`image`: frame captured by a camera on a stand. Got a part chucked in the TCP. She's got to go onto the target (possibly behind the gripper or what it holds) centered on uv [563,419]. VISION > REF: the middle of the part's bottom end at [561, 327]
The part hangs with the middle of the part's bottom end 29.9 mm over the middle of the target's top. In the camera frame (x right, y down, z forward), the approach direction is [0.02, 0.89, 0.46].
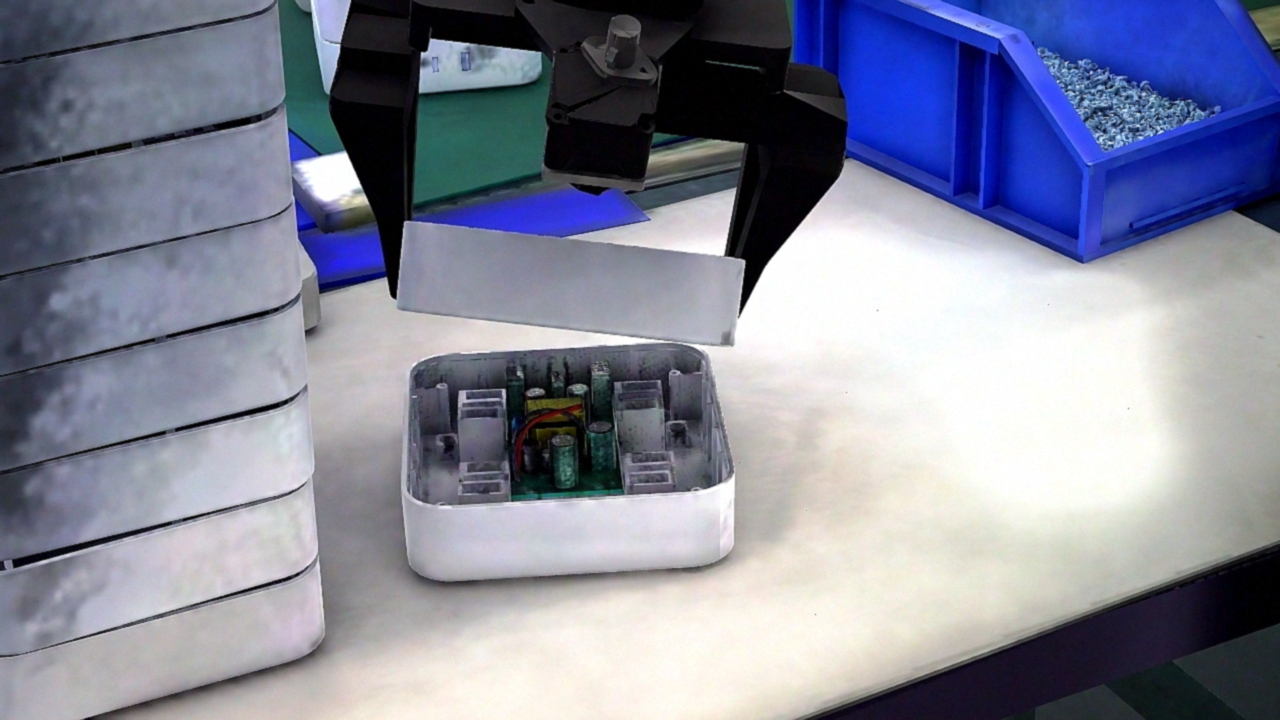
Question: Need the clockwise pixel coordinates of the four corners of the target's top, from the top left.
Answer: [404, 354], [707, 337], [741, 492], [398, 512]
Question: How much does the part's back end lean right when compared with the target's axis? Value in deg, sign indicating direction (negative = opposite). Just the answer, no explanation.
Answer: 9
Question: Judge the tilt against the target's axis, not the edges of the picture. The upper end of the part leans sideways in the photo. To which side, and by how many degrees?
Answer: Right, 9°
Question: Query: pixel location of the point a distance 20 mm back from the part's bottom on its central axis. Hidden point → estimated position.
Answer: [569, 258]
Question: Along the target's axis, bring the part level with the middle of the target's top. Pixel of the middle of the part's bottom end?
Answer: [565, 418]
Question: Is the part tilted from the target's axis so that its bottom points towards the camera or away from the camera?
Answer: towards
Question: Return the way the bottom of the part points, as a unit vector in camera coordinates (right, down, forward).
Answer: [-0.11, 0.99, 0.02]
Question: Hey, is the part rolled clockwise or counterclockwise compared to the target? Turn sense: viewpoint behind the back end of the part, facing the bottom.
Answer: clockwise
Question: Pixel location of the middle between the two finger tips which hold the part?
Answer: [561, 308]
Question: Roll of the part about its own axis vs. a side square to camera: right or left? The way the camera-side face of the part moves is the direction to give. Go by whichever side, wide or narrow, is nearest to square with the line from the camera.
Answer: right
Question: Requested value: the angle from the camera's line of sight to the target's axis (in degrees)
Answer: 61°
